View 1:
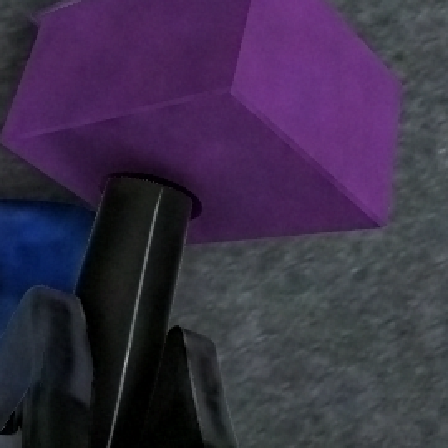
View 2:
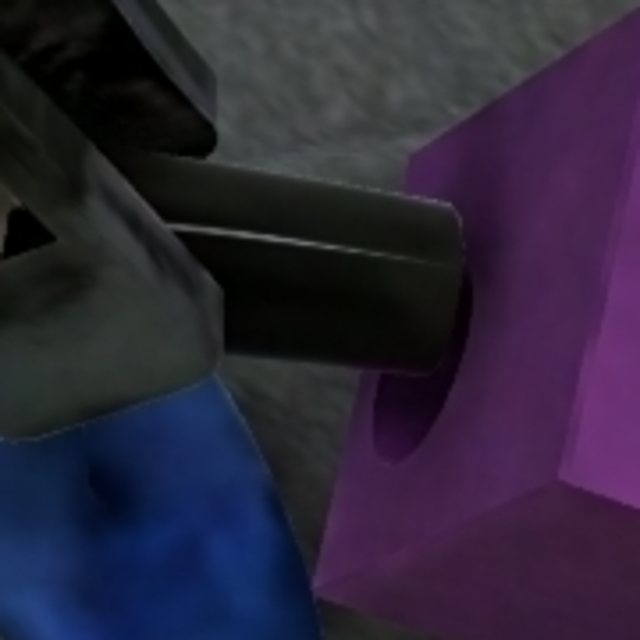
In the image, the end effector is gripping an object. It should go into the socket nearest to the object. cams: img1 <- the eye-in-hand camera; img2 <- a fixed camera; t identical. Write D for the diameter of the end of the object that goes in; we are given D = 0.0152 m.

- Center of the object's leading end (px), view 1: [150, 190]
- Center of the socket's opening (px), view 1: [149, 197]
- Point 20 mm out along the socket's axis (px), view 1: [120, 312]
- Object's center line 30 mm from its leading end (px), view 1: [101, 380]
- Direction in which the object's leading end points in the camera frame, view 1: [0.25, -0.91, 0.31]
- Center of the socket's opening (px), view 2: [421, 361]
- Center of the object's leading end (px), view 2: [439, 290]
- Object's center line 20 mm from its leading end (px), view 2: [202, 256]
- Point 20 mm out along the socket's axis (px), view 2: [202, 282]
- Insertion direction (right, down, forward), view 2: [0.89, 0.30, 0.34]
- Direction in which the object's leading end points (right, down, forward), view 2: [0.97, 0.12, 0.23]
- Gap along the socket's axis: 1.5 mm
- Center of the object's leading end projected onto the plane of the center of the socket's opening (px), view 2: [456, 296]
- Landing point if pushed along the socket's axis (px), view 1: [152, 181]

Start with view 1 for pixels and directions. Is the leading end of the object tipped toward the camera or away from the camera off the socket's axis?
Toward

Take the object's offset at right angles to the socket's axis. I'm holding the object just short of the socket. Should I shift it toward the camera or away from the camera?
I should shift it away from the camera.

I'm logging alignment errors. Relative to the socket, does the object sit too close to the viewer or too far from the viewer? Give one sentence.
It sits too close to the viewer.
